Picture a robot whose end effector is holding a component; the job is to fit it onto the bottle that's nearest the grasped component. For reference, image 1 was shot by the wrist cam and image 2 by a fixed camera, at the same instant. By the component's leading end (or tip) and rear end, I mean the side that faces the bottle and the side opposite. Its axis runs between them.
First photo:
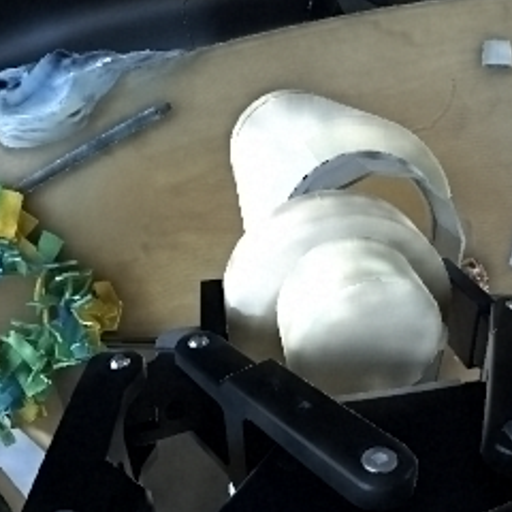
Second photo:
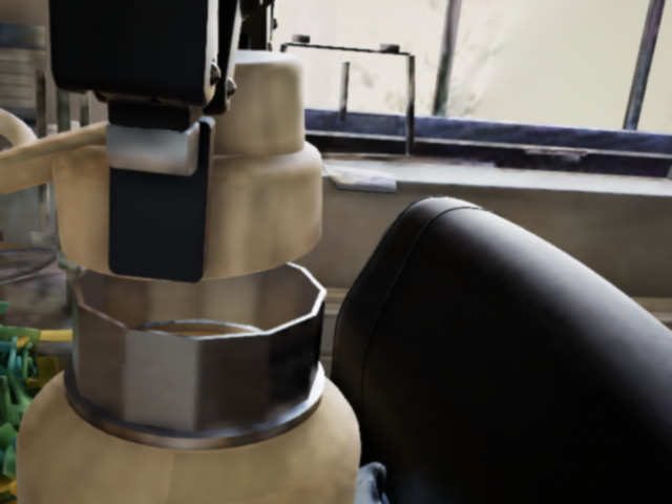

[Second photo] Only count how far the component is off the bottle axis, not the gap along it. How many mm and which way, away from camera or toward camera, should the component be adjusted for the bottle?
21.5 mm toward the camera.
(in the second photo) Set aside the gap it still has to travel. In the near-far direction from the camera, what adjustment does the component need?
Move it nearer the camera.
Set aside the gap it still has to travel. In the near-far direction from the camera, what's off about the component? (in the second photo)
It's too far from the camera.
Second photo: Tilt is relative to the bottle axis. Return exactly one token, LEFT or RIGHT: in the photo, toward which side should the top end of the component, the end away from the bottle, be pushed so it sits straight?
RIGHT
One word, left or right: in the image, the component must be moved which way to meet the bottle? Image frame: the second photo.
right
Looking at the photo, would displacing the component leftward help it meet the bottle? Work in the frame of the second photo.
No
